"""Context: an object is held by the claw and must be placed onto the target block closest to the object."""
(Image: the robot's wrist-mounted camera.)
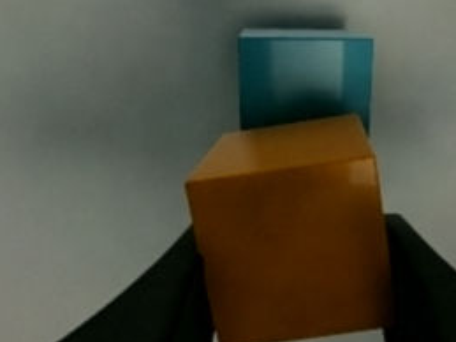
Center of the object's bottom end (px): [300, 186]
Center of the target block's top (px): [306, 104]
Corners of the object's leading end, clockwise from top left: [222, 132], [357, 112], [374, 239], [246, 257]
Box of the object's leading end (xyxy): [222, 112, 374, 257]
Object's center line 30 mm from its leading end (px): [296, 235]
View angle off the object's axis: 22°
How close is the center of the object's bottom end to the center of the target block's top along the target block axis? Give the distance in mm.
Hard to tell from nearly end-on: about 2 to 16 mm. A look from the side would settle it.
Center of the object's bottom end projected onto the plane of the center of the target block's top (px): [298, 179]
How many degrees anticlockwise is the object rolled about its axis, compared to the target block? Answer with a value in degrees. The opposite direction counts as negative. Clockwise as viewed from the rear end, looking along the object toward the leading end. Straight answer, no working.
9
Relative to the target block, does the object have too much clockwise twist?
No.
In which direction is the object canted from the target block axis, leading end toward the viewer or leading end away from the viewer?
Away
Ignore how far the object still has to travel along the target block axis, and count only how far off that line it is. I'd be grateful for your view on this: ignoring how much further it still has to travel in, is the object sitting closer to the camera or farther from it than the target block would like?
farther
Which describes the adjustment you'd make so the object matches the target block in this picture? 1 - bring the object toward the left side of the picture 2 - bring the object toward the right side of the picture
2
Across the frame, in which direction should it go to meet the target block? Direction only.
right
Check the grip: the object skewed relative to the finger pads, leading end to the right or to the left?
Right
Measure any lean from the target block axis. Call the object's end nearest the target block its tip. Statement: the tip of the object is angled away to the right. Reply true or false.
true
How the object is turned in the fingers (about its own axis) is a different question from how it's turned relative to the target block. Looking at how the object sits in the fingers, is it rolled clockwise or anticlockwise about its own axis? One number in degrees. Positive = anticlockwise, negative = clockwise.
10
